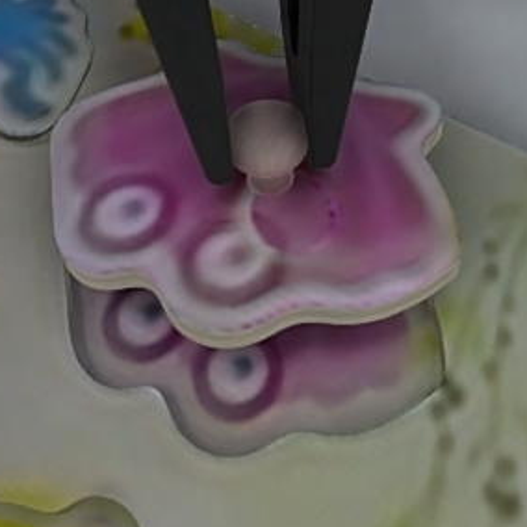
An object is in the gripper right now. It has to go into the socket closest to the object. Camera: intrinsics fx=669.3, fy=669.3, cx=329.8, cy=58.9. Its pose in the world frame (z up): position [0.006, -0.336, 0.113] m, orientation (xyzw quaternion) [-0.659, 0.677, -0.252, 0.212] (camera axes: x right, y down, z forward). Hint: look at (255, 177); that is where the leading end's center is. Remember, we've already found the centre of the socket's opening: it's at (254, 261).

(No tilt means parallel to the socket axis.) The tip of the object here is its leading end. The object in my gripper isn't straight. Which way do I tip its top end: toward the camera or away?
Toward the camera.

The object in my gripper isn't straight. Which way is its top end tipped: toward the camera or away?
Away from the camera.

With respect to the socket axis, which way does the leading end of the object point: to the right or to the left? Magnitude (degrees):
1° right

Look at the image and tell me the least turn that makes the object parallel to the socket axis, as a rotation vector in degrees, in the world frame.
[2, -12, 0]

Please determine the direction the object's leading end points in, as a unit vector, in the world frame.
[-0.21, -0.04, -0.98]

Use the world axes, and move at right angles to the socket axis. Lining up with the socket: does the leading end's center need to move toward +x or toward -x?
-x

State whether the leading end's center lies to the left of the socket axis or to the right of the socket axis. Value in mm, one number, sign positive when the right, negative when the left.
1.5

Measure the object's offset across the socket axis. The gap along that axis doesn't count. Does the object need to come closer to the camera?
Yes.

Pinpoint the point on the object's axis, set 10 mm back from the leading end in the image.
(249, 131)

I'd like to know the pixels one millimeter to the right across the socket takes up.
6.2

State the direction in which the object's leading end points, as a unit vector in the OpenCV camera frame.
[0.00, 0.77, 0.64]

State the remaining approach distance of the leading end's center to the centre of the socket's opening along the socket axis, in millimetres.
13.3 mm

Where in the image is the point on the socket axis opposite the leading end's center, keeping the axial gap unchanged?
(249, 226)

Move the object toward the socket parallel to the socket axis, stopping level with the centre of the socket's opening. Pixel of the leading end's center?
(258, 215)

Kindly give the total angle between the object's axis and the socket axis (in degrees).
13
